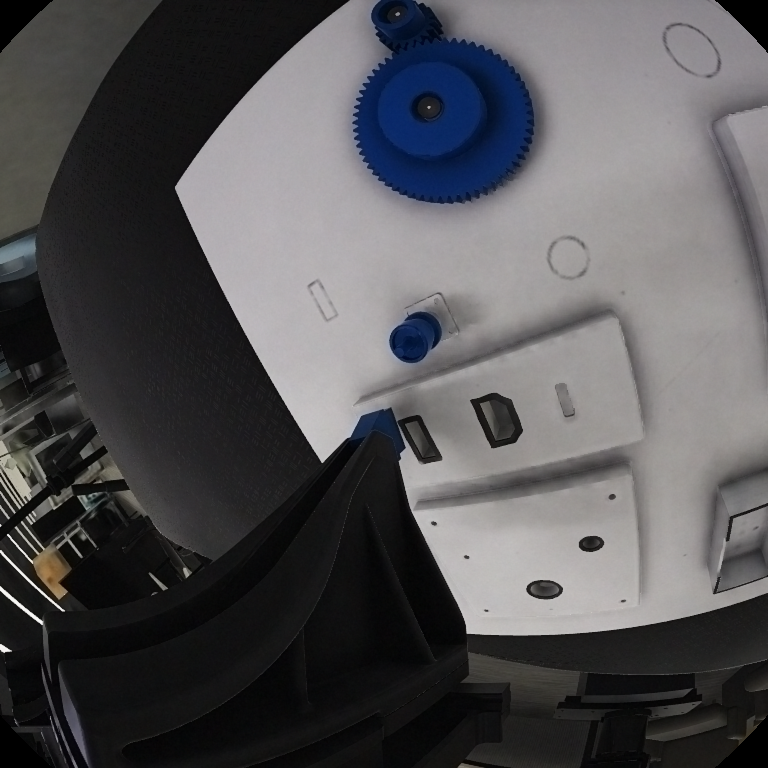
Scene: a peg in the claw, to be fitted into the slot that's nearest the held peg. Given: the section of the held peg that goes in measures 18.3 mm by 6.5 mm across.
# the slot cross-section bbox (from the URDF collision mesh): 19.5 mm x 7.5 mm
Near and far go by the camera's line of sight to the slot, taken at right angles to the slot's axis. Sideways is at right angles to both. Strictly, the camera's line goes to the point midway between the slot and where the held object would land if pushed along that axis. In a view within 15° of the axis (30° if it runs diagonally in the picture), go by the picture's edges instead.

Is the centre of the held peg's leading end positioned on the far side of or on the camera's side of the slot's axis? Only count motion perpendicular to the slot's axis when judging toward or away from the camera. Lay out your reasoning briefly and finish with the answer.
Leading end at (392, 429), slot at (420, 440)
Gap along the axis ≈ 7.4 mm
Pushed straight in, it lands at (398, 420)
Its miss has a component of 4.8 px towards the camera
Scale that way ≈ 1.75 px/mm
Offset = 4.8 / 1.75 = 2.7 mm
=> camera's side

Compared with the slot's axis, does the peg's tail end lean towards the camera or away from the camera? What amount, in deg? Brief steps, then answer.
Leading end at (392, 429)
10 mm back along its center line: (381, 437)
If it were straight, that would be at (381, 443)
The difference has a component of 4.2 px towards the camera
At about 1.82 px/mm, that's 4.2 / 1.82 = 2.3 mm
Its tail end leans asin(2.3 / 10) = 13° that way, so its leading end points away from the camera
=> towards, 13°

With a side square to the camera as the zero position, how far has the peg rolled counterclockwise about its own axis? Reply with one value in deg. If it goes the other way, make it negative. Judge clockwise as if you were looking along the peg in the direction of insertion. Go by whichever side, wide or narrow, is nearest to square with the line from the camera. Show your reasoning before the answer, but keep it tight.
Across its leading end, its midline runs from (384, 409) to (399, 449)
Square to the camera, that would run from (379, 412) to (405, 447)
So it's rolled about 19° clockwise
=> -19

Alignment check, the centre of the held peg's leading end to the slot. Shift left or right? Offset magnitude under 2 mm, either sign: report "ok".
right

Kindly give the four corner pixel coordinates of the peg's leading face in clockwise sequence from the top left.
(378, 411), (391, 407), (406, 448), (392, 451)

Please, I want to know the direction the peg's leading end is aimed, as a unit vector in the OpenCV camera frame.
[0.42, -0.18, 0.89]

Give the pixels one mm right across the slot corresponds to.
2.3
